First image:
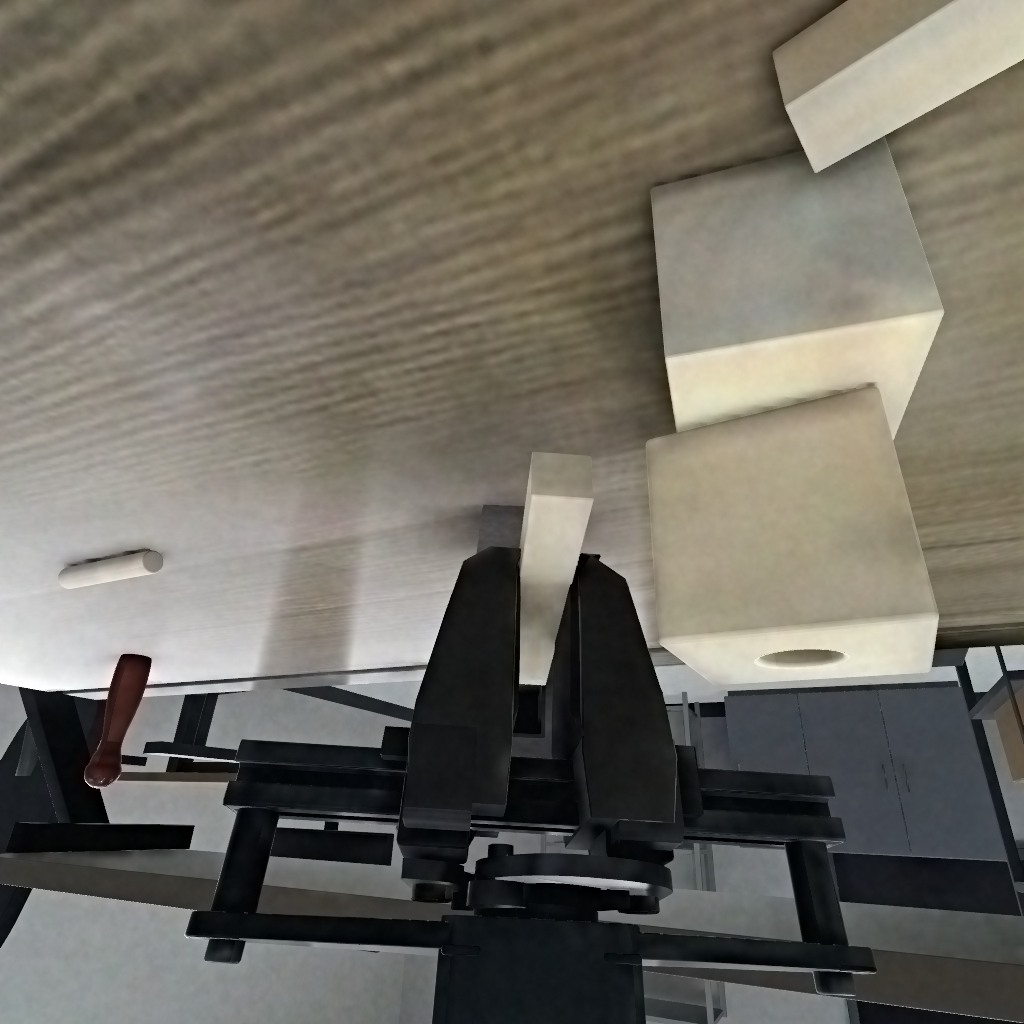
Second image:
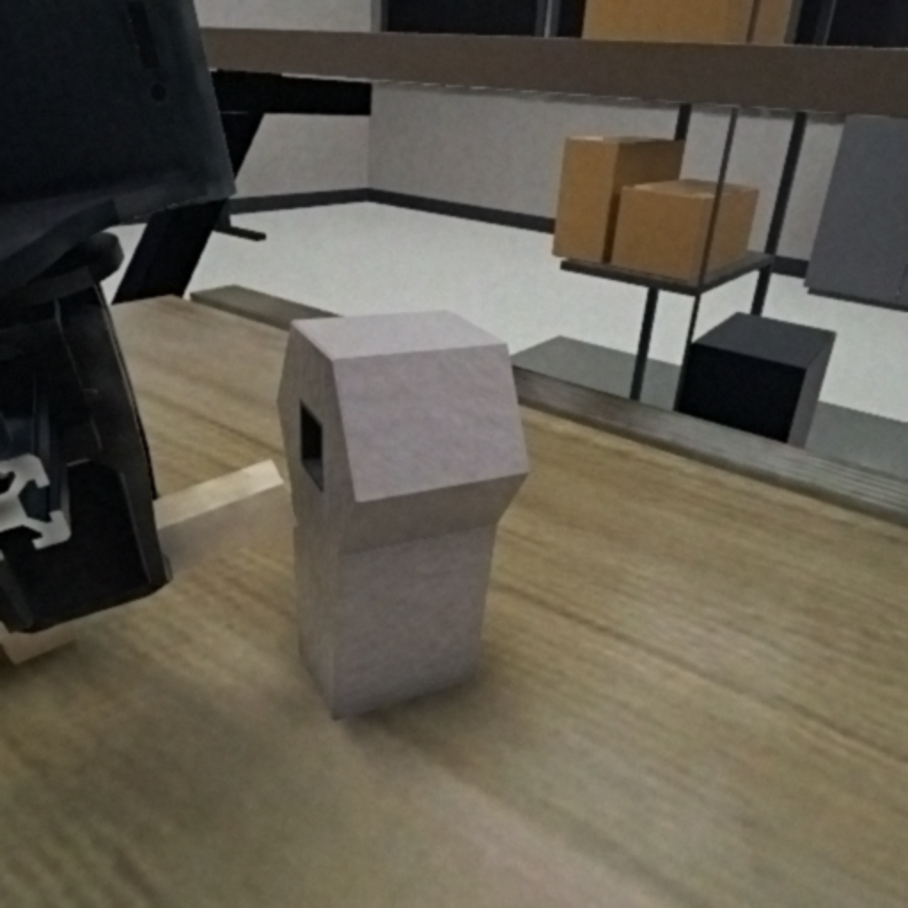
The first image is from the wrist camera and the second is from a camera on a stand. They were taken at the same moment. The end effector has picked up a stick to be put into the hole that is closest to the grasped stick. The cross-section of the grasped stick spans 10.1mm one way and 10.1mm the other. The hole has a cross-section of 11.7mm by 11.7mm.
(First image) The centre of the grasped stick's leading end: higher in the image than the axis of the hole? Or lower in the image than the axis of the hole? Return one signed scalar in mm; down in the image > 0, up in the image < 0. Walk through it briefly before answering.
Leading end at [525, 665], hole at [518, 708]
Gap along the axis ≈ 4.8 mm
Pushed straight in, it lands at [524, 669]
Its miss has a component of 38.8 px up in the image
Scale that way ≈ 4.09 px/mm
Offset = 38.8 / 4.09 = 9.5 mm
=> -9.5

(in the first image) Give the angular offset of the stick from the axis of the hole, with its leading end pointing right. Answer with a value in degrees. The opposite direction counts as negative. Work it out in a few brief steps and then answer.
Leading end at [525, 665]
50 mm back along its center line: [548, 543]
If it were straight, that would be at [536, 603]
The difference has a component of 14.2 px right
At about 5.52 px/mm, that's 14.2 / 5.52 = 2.6 mm
Its tail end leans asin(2.6 / 50) = 3° that way, so its leading end points left
=> -3

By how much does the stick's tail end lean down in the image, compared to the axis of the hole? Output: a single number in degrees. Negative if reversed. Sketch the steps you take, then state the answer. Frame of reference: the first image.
Leading end at [525, 665]
50 mm back along its center line: [548, 543]
If it were straight, that would be at [536, 603]
The difference has a component of 62.8 px up in the image
At about 5.21 px/mm, that's 62.8 / 5.21 = 12.1 mm
Its tail end leans asin(12.1 / 50) = 14° that way, so its leading end points down in the image
=> -14

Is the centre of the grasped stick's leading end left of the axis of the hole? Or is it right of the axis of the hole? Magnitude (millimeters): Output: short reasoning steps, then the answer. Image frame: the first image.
Leading end at [525, 665], hole at [518, 708]
Gap along the axis ≈ 4.8 mm
Pushed straight in, it lands at [524, 669]
Its miss has a component of 7.0 px right
Scale that way ≈ 4.0 px/mm
Offset = 7.0 / 4.0 = 1.8 mm
=> Right, 1.8 mm

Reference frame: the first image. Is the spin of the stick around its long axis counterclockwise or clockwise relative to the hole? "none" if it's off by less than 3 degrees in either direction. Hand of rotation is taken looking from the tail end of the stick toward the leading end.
none

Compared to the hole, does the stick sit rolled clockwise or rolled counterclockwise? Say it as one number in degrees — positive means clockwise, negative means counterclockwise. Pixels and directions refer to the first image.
1

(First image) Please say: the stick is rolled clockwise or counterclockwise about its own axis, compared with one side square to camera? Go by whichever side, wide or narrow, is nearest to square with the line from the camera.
Counterclockwise

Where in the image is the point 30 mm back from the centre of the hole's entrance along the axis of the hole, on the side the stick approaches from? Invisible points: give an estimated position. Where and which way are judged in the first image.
[522, 685]

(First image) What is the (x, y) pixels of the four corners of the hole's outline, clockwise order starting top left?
[495, 683], [541, 685], [541, 734], [493, 732]

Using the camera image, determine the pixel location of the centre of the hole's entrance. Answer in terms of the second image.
[311, 445]

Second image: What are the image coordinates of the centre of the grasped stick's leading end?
[284, 492]

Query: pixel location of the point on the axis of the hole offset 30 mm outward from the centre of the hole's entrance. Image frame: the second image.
[136, 469]

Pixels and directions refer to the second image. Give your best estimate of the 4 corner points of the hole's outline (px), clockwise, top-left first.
[301, 404], [321, 427], [321, 487], [302, 461]

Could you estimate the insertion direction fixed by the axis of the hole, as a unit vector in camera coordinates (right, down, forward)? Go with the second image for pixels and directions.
[0.89, -0.14, 0.44]

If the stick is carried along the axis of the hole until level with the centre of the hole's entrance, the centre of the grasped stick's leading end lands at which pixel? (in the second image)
[309, 488]

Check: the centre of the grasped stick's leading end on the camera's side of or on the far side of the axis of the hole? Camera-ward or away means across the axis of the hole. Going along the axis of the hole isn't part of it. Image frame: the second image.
Far side

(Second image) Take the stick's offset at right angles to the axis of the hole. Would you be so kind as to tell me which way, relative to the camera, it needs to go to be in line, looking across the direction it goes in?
Toward the camera
